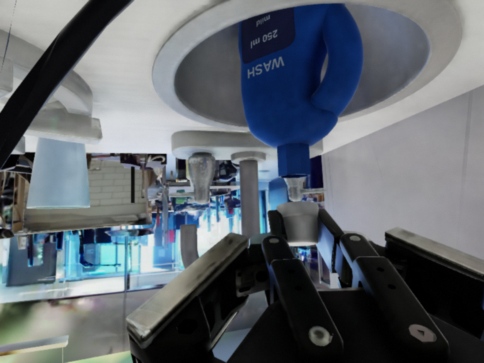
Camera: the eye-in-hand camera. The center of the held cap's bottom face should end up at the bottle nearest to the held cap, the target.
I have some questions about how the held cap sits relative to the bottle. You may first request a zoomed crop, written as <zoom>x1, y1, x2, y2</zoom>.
<zoom>220, 150, 350, 280</zoom>
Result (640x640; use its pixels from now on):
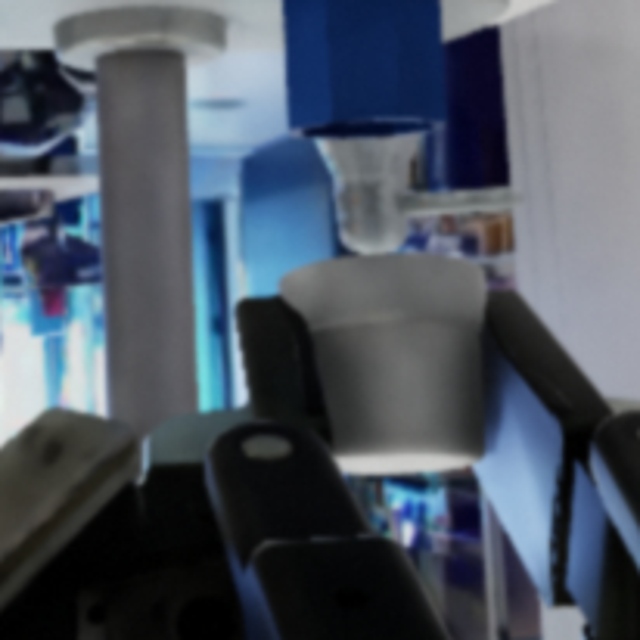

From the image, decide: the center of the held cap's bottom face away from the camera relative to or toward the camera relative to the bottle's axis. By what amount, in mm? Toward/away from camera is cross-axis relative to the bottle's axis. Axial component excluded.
Hard to tell from this view: somewhere between 1.0 mm away and 14.0 mm away. A closer look or another angle would help.

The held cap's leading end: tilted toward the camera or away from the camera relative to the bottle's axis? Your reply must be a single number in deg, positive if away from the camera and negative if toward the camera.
13

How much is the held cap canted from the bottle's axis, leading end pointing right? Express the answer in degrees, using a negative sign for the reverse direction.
-1
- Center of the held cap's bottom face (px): (379, 278)
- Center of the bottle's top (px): (367, 130)
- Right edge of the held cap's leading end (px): (483, 272)
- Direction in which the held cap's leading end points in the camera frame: [-0.01, -0.94, 0.33]
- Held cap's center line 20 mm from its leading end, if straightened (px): (388, 440)
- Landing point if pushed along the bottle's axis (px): (370, 135)
